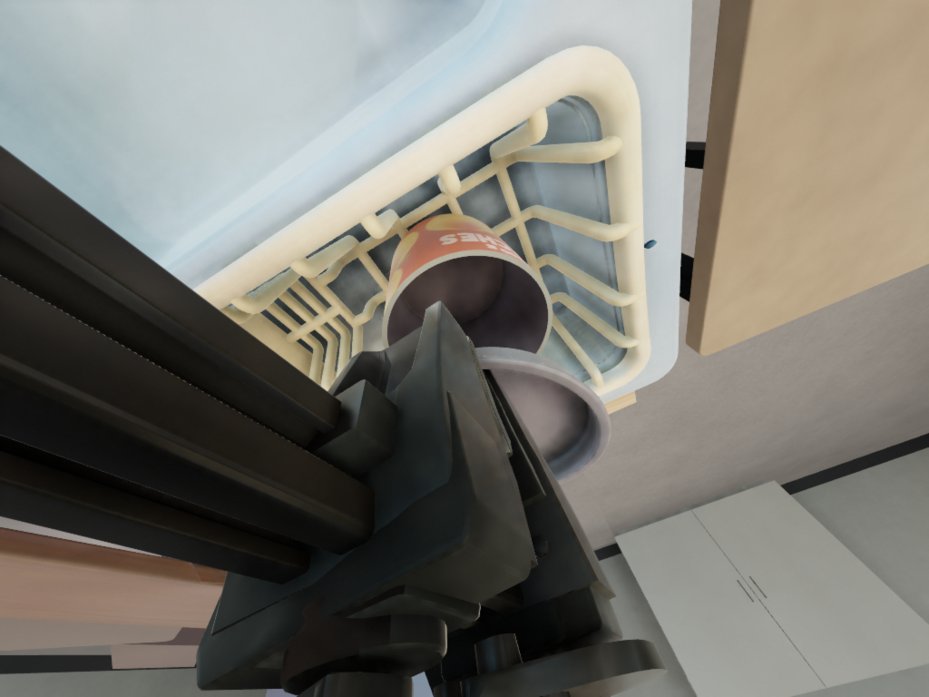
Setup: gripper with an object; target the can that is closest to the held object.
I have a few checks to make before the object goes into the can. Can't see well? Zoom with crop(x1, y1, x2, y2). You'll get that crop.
crop(270, 150, 620, 500)
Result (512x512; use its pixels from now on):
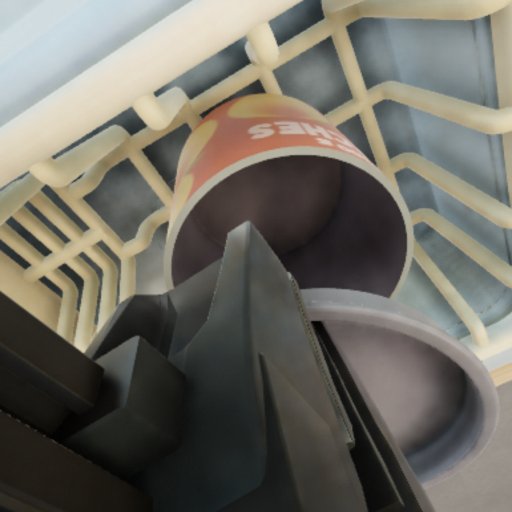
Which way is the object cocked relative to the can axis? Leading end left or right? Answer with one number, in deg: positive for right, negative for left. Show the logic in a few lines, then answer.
Leading end at (322, 394)
10 mm back along its center line: (322, 436)
If it were straight, that would be at (335, 435)
The difference has a component of 12.0 px left
At about 5.09 px/mm, that's 12.0 / 5.09 = 2.4 mm
Its rear end leans asin(2.4 / 10) = 14° that way, so its leading end points right
So: 14
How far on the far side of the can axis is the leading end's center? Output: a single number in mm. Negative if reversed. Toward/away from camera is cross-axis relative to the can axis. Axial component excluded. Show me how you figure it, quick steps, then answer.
Leading end at (322, 394), can at (293, 272)
Gap along the axis ≈ 29.5 mm
Pushed straight in, it lands at (296, 307)
Its miss has a component of 35.0 px farther from the camera
Scale that way ≈ 2.95 px/mm
Offset = 35.0 / 2.95 = 11.9 mm
So: 11.9
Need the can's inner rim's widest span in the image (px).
240
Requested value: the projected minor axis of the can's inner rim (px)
195
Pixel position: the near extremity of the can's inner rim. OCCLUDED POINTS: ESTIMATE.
(259, 160)
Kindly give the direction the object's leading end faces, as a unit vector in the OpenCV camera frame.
[0.07, -0.63, 0.77]
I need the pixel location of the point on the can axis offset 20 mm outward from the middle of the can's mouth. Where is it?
(310, 324)
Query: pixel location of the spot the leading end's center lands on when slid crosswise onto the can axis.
(321, 356)
